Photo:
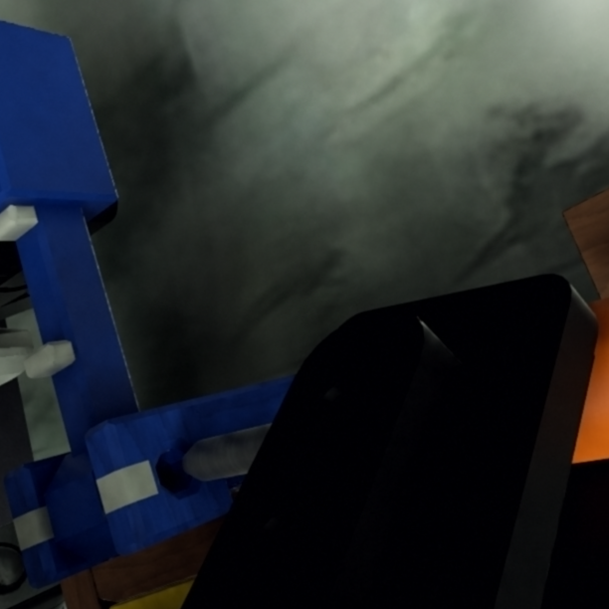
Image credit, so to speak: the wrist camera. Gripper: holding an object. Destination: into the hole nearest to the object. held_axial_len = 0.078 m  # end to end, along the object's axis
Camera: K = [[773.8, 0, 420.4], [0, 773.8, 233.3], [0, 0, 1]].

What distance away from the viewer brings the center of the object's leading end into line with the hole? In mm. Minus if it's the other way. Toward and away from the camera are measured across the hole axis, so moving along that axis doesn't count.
0
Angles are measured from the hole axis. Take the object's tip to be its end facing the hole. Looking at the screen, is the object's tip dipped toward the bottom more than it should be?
No
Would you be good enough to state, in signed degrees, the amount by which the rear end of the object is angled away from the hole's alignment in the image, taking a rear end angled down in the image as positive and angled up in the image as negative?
+7°
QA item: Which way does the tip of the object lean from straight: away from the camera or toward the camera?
The tip leans 5° away from the camera.
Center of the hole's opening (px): (179,467)
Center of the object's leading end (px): (188,463)
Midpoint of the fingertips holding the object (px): (518,375)
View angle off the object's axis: 36°
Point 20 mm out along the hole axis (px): (269,428)
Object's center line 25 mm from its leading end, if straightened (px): (305,412)
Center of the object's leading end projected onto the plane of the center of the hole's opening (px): (180,467)
